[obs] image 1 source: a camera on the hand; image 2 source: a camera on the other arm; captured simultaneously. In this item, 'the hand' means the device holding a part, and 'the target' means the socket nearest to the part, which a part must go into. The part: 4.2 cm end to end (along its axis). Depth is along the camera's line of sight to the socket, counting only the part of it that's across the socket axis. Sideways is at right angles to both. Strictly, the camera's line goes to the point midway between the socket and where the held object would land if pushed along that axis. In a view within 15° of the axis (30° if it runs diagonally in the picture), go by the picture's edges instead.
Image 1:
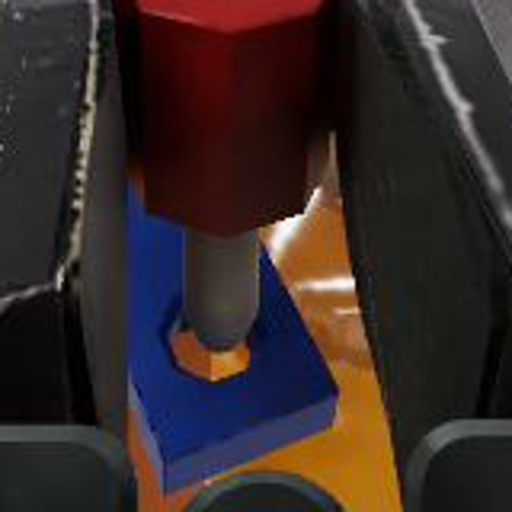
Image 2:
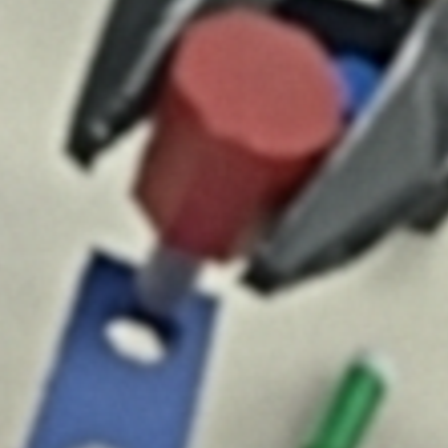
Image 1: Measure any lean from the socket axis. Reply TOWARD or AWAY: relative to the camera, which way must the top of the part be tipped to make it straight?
TOWARD
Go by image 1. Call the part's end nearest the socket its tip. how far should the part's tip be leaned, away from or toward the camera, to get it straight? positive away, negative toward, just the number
+9°
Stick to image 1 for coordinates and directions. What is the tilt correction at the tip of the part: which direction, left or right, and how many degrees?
Left, 2°
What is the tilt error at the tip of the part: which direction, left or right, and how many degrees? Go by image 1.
Right, 2°
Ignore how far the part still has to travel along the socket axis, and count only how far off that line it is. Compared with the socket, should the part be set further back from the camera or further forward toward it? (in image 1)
Further back
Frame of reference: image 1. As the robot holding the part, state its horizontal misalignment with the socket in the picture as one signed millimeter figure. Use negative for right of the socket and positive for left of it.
-0.6 mm
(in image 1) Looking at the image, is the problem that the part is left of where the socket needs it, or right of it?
It's right of it.
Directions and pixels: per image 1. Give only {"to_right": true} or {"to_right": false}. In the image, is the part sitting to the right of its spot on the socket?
{"to_right": true}
